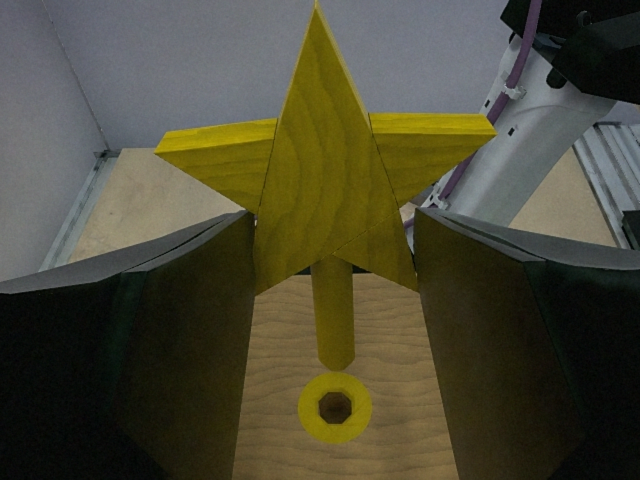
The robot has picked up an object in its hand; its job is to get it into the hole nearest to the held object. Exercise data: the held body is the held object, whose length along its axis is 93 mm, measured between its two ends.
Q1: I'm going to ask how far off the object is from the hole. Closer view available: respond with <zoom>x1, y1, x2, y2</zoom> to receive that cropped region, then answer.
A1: <zoom>230, 230, 480, 480</zoom>
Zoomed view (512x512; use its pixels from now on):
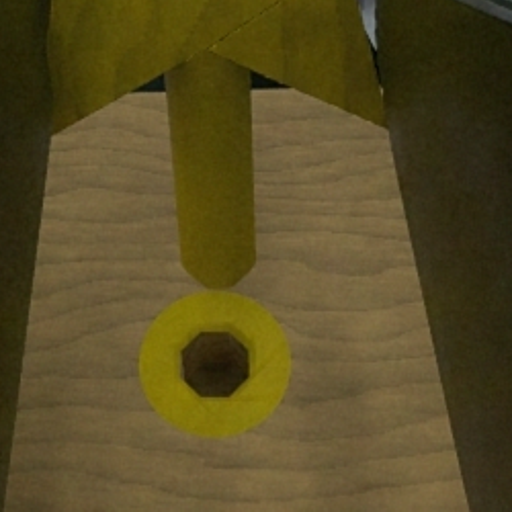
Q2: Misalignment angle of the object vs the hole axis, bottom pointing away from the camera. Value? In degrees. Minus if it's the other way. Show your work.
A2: If it were straight, the object would be seen about 28° from end-on
It's seen about 42° from end-on
Its rear end leans 42 - 28 = 14° further from the camera, so its bottom points nearer to the camera
Answer: -14
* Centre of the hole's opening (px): (214, 360)
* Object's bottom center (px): (219, 267)
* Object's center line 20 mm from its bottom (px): (212, 158)
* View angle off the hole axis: 24 degrees
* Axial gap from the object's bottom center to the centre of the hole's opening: 29.7 mm
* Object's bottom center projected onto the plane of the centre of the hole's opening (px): (225, 359)
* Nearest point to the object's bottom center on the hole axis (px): (206, 269)
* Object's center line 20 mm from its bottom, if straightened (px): (213, 188)
